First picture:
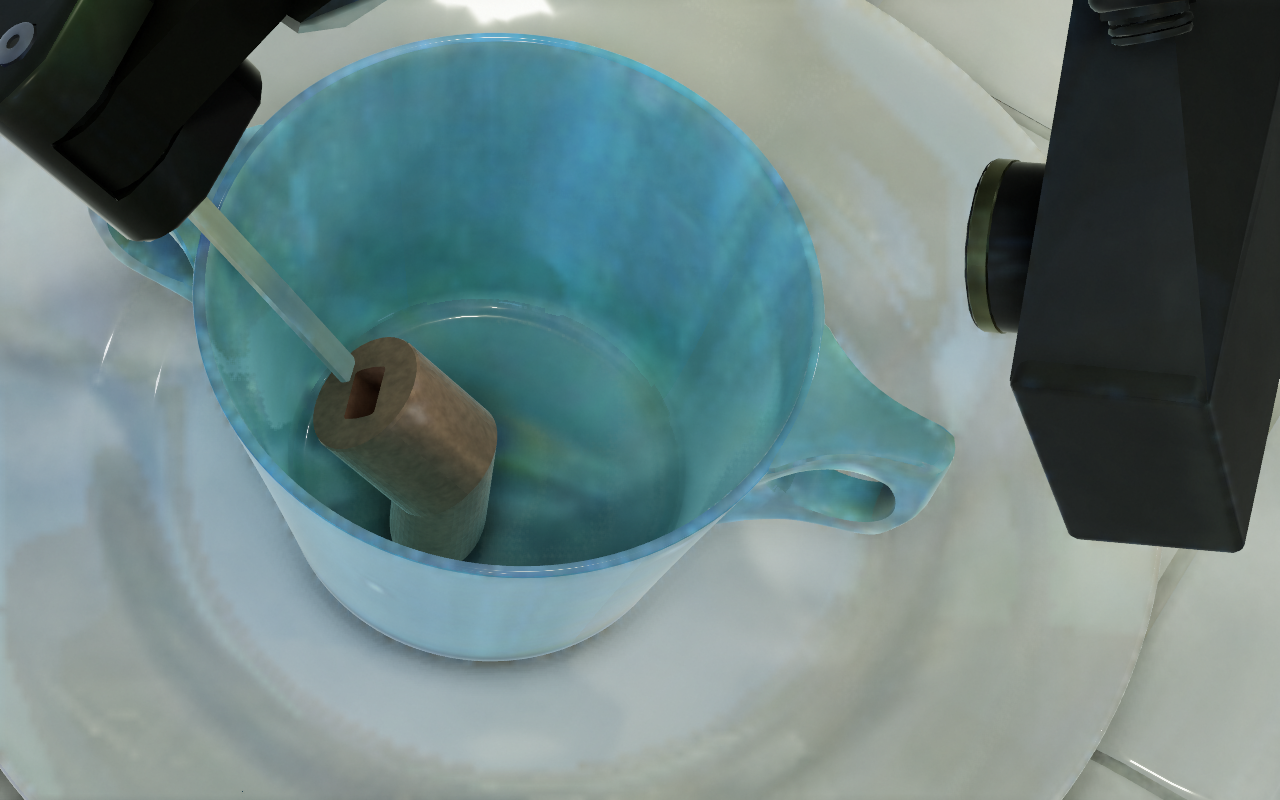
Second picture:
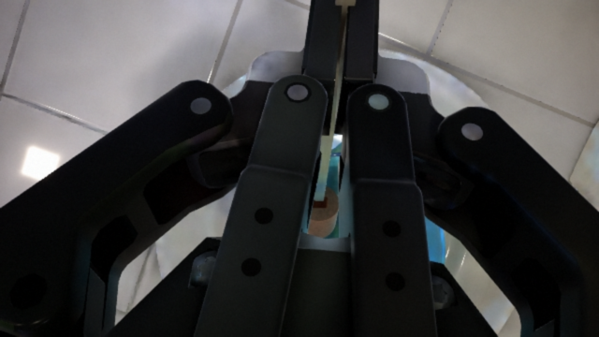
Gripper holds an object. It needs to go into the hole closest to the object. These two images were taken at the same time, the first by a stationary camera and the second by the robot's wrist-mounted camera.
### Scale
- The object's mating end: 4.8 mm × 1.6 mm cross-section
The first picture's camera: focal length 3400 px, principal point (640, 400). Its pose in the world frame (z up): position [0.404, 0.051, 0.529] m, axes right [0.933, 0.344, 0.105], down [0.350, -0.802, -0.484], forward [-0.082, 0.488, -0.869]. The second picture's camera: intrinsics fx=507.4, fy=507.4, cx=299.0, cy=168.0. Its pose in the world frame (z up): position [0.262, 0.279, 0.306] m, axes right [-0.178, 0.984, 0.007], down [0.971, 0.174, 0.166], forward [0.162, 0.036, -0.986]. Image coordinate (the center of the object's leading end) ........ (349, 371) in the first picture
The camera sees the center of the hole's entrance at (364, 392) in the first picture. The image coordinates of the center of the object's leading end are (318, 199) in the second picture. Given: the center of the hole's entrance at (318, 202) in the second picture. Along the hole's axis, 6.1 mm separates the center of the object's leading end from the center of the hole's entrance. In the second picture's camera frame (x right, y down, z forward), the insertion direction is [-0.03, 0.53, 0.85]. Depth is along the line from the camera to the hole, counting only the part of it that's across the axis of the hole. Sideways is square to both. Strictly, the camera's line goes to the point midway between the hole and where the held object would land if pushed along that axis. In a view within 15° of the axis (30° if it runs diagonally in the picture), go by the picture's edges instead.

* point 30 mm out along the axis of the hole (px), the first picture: (244, 291)
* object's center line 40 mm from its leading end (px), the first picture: (215, 230)
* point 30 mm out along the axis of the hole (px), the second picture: (322, 171)
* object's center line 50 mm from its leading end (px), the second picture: (324, 158)
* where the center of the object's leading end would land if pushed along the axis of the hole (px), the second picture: (318, 205)
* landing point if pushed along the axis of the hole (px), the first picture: (373, 391)
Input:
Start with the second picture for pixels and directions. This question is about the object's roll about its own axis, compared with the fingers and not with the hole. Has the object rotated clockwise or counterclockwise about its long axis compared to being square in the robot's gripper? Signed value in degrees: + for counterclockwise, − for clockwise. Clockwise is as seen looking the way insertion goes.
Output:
4
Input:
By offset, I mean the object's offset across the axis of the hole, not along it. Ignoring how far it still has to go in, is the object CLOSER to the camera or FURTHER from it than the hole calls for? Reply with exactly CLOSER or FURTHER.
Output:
CLOSER
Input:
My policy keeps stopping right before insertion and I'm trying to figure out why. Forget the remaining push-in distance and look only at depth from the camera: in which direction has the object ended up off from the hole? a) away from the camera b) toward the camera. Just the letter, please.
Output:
b
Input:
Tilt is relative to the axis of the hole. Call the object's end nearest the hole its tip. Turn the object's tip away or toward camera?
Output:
toward
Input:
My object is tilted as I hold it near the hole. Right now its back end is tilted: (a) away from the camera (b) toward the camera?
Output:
b
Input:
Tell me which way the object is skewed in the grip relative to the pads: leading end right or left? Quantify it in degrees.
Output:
0 deg
